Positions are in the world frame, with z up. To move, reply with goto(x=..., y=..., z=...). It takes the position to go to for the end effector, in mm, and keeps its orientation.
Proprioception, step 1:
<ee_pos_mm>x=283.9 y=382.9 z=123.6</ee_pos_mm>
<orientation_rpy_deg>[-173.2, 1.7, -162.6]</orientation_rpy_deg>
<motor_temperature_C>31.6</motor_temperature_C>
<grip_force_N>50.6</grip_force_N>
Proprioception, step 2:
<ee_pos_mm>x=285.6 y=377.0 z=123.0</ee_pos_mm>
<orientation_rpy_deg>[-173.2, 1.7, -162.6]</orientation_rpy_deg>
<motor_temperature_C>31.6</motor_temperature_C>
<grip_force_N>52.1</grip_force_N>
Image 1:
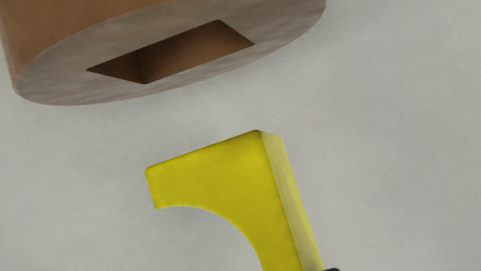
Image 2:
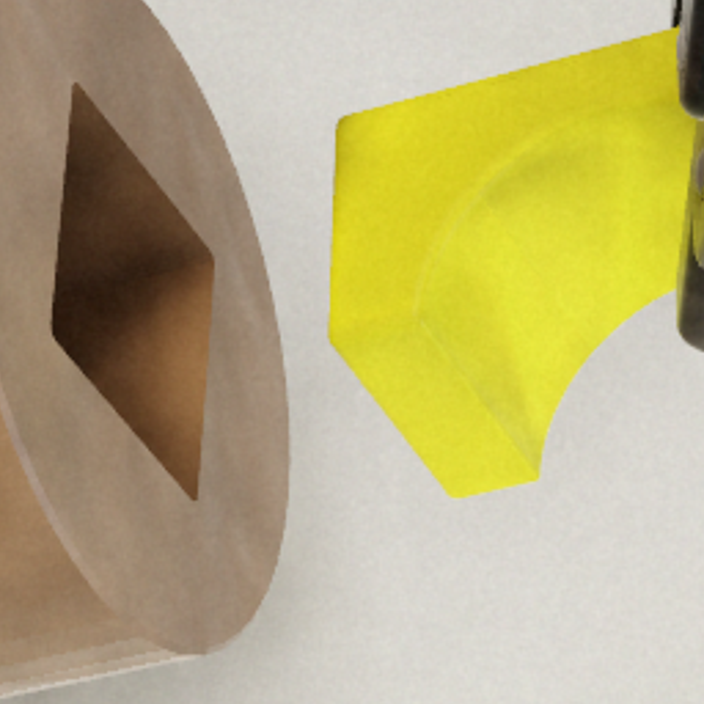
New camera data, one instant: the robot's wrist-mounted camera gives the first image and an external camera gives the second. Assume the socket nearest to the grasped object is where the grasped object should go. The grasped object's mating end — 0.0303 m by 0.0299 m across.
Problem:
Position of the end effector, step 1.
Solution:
x=283.9 y=382.9 z=123.6
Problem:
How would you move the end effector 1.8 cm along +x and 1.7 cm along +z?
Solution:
goto(x=303.6, y=377.0, z=140.0)
